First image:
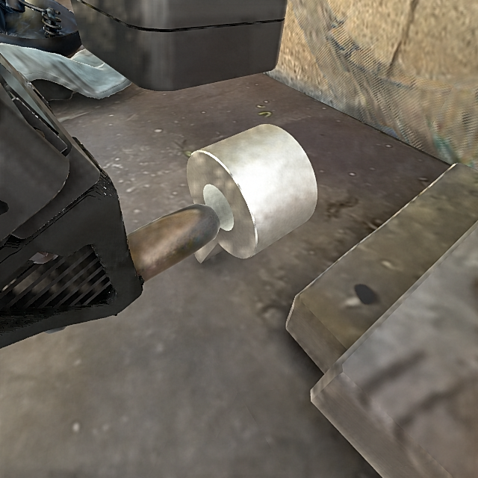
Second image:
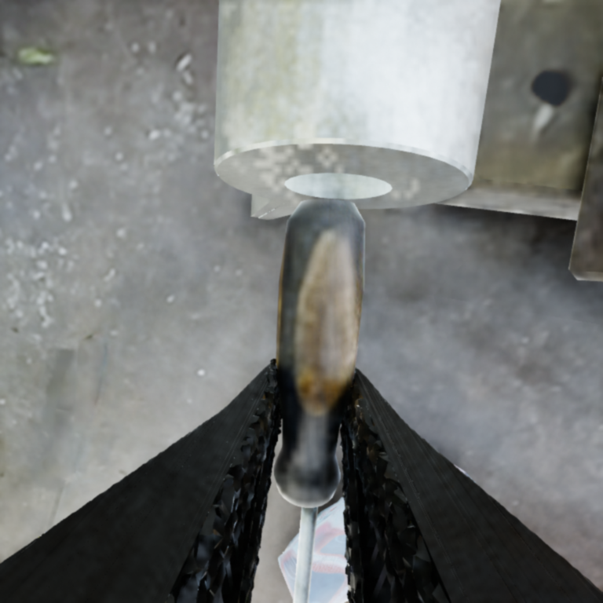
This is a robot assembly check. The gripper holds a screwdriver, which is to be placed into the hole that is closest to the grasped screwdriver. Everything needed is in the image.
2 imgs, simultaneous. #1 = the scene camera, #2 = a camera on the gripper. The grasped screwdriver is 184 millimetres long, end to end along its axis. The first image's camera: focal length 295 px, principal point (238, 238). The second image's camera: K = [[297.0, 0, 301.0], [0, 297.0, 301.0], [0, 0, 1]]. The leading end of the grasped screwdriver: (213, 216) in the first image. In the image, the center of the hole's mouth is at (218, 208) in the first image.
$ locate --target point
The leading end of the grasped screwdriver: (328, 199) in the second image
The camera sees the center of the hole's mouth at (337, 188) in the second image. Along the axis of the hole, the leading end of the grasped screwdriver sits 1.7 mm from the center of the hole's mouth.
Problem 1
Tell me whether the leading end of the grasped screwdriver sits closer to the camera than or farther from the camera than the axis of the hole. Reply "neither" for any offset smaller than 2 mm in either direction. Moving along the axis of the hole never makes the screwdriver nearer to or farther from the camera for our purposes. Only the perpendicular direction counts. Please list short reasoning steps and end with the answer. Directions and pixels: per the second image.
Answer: The second image: leading end at (328, 199), hole at (337, 188)
The first image: leading end at (213, 216), hole at (218, 208)
Let g be the gap along the axis, d the offset away from the second image's camera, and s the offset to the right in the second image
s ≈ -2.1 mm
In the second image it looks 3.1 mm out along the axis: 0.98 g + 0.22 d = 3.1
In the first image it looks 2.7 mm across the axis (down is positive): 0.68 d + 0.74 s = 2.7
Solving: g = 1.8 mm, d = 6.3 mm
Final answer: Farther
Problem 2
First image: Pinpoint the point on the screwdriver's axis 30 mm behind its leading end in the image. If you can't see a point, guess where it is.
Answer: (162, 244)
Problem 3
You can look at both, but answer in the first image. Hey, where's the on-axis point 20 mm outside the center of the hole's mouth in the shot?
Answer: (183, 226)
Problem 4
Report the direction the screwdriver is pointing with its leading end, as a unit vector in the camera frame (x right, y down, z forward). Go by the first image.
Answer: [0.78, -0.47, 0.41]
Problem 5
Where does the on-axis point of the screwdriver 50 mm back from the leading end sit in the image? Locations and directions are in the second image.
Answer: (313, 374)
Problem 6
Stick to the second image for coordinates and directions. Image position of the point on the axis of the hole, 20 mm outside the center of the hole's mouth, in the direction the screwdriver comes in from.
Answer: (330, 269)
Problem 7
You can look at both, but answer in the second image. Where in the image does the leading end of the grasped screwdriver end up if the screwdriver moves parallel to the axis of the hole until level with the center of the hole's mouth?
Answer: (328, 193)
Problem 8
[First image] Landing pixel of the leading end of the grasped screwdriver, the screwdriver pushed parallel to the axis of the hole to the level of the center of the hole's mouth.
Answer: (216, 215)
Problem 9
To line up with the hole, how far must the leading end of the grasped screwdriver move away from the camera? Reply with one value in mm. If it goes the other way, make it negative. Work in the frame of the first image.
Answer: -6.1
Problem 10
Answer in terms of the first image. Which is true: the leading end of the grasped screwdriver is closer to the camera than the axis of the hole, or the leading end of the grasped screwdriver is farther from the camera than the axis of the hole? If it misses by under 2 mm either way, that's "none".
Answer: Farther
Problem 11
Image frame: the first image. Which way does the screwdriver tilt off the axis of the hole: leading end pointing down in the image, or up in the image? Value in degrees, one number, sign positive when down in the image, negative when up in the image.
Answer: 0
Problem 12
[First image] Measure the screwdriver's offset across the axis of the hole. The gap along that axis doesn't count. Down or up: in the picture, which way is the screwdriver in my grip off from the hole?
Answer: down
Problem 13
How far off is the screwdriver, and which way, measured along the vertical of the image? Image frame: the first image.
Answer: 2.7 mm toward the bottom
